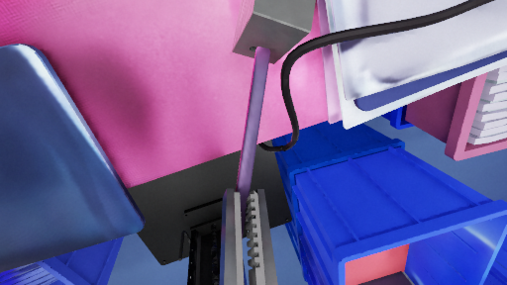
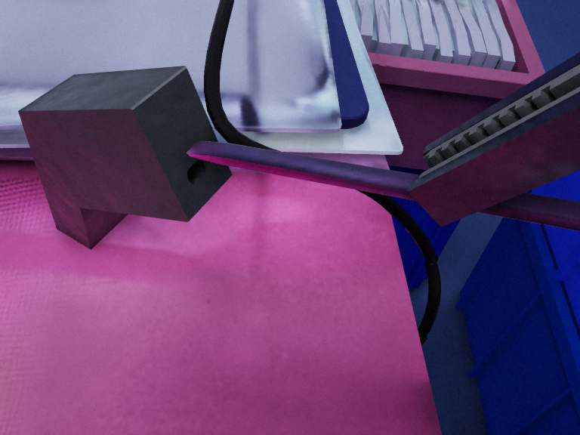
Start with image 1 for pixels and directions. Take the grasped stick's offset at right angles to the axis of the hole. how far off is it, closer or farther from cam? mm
closer, 8 mm

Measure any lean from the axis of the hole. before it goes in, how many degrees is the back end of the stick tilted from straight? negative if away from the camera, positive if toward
-11.6°

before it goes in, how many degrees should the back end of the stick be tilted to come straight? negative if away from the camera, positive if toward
+11.6°

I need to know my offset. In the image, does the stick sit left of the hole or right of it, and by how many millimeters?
Right of it, 3 mm

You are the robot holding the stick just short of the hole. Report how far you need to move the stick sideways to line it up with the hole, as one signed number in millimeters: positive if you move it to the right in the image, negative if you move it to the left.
-3 mm

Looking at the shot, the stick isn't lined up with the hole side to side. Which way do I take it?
Left
